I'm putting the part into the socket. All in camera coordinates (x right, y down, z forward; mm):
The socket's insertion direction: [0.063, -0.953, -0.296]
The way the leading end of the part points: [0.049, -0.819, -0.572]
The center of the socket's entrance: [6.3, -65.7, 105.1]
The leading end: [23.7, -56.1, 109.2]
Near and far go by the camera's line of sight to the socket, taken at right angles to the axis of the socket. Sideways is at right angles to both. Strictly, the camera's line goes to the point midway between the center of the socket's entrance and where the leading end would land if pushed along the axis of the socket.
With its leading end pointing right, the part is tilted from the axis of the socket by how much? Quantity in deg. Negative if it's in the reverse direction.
1

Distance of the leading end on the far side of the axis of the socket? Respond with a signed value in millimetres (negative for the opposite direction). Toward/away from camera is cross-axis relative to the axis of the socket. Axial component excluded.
3.0

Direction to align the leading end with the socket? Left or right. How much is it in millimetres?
17.8 mm left

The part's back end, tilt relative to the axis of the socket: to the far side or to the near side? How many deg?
18° to the far side
